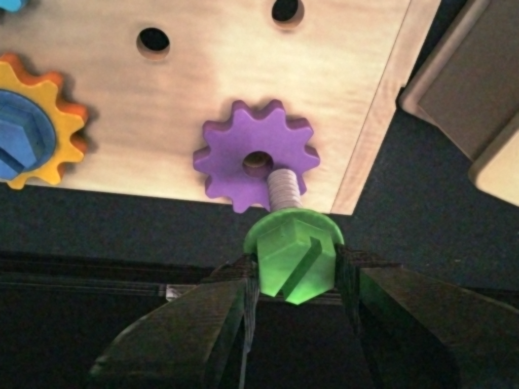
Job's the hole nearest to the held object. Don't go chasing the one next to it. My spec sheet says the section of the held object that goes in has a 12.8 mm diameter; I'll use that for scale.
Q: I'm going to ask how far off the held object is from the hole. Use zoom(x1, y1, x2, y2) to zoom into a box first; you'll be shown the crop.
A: zoom(210, 120, 360, 270)
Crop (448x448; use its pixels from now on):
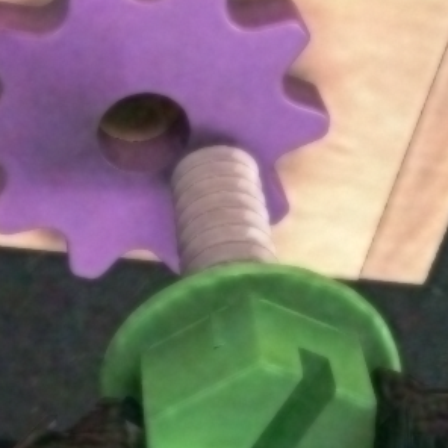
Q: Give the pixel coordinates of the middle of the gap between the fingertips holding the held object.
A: (254, 409)
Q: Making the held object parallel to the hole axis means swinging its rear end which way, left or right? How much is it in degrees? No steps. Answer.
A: Right, 4 degrees
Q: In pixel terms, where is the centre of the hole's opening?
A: (143, 133)
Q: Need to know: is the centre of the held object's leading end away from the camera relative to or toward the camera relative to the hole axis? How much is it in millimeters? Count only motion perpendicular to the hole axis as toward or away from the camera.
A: Away, 8.3 mm
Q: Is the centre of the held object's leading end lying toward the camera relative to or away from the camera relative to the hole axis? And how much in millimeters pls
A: Away, 8.3 mm
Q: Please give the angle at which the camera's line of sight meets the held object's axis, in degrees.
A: 31 degrees
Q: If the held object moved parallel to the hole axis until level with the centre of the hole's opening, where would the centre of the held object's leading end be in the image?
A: (216, 164)
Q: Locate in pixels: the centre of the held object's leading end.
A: (218, 173)
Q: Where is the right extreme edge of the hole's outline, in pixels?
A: (189, 121)
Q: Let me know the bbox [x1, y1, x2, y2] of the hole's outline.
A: [97, 93, 189, 172]
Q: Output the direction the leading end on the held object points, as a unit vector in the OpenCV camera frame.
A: [-0.04, -0.55, 0.84]
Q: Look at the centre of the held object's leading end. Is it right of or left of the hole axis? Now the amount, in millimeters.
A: Right, 8.9 mm
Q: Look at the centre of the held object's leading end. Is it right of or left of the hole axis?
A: Right
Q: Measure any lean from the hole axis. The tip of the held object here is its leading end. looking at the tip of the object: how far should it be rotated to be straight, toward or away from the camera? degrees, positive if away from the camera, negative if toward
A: -4°
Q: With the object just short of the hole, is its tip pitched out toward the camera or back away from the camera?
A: Back away from the camera
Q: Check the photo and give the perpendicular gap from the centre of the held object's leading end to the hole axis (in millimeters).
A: 12.1 mm
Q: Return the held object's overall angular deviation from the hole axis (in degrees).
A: 5 degrees
